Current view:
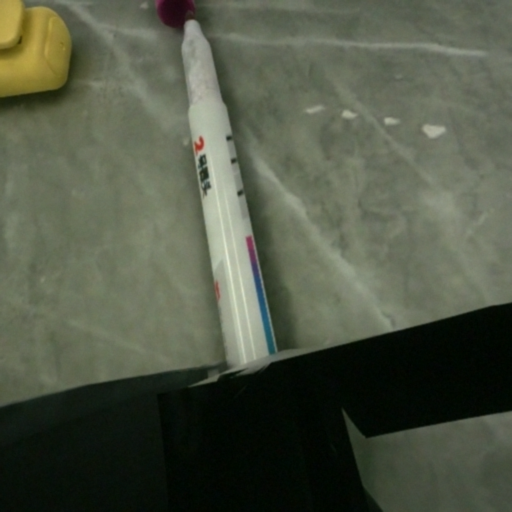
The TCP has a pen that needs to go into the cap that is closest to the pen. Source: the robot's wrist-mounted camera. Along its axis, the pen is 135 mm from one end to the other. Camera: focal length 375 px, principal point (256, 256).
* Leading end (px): (189, 12)
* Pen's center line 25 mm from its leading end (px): (201, 80)
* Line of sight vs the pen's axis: 38°
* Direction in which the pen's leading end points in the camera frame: [-0.19, -0.93, 0.31]
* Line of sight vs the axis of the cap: 40°
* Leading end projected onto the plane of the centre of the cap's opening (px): (188, 9)

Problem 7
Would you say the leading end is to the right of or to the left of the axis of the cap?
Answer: Right

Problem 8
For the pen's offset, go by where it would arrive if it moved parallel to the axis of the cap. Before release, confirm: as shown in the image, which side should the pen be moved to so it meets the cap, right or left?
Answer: Left

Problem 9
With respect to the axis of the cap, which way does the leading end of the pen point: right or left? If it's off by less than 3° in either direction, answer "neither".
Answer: neither

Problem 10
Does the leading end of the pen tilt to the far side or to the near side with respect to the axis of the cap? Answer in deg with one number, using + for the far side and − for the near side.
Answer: 2

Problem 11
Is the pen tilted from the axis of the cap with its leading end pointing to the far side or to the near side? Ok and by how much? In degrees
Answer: 2° to the far side
